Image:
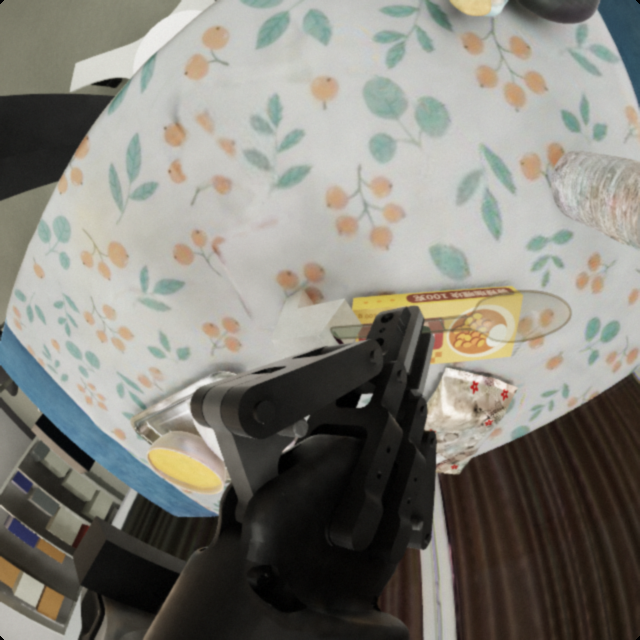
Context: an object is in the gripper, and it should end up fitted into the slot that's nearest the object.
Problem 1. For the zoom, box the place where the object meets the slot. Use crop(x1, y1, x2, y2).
crop(290, 280, 390, 380)
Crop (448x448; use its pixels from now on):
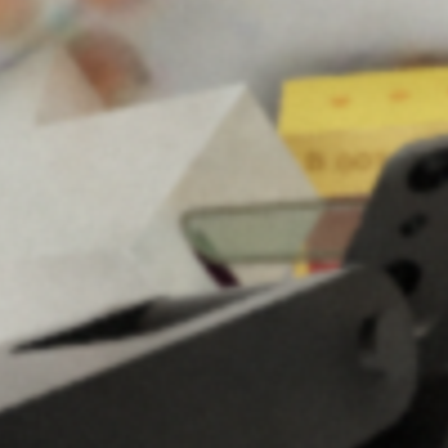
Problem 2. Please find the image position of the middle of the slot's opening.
(219,271)
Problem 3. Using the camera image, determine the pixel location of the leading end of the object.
(187,239)
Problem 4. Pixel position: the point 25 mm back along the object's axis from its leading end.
(330,227)
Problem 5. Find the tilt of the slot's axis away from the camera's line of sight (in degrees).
46°
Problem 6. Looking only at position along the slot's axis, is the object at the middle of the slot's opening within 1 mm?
yes
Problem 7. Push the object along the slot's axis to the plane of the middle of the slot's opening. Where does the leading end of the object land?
(186,239)
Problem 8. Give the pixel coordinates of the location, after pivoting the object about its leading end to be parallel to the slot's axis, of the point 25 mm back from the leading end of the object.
(329,224)
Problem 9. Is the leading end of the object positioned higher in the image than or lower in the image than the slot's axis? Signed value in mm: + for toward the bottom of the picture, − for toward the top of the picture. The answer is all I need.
-5
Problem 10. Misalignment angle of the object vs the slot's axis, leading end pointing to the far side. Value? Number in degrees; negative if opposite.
-1
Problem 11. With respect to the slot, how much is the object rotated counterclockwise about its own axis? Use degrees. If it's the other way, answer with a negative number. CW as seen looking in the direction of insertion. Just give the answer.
3
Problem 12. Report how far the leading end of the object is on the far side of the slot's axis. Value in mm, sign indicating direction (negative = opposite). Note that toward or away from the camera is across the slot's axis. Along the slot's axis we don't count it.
-6
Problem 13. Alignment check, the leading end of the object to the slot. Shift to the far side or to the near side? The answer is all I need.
far side
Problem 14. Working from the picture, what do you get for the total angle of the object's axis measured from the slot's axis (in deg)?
1°
